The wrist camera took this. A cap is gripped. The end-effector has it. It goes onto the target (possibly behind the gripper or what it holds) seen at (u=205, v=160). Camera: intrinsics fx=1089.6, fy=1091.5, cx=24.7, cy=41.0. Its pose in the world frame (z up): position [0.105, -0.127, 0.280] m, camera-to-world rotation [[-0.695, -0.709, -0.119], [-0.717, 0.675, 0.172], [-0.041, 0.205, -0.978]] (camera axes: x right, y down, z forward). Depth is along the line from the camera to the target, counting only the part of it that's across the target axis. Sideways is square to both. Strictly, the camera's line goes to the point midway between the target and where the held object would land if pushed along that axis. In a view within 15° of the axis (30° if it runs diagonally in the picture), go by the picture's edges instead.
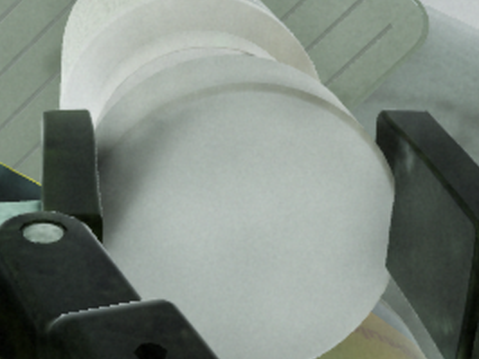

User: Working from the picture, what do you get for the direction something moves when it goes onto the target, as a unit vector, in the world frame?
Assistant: [0.00, 0.00, -1.00]

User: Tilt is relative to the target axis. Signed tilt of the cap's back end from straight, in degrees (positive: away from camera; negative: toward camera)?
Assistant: +4°

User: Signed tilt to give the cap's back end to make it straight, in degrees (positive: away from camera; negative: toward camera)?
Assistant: -4°

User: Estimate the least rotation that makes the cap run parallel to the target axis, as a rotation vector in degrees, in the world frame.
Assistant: [1, 4, 0]

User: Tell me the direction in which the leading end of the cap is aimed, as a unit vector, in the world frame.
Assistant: [0.07, -0.01, -1.00]

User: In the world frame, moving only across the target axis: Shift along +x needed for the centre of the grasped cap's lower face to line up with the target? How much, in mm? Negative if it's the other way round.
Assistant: +0.2
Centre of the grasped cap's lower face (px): (222, 196)
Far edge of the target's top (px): (246, 262)
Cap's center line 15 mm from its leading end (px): (240, 237)
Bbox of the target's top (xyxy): [90, 47, 323, 268]
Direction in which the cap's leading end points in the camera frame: [0.00, -0.26, 0.97]
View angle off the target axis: 19°
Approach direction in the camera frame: [0.04, -0.20, 0.98]
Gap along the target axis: 18.8 mm
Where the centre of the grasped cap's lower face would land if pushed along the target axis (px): (207, 159)
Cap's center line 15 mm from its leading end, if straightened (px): (236, 232)
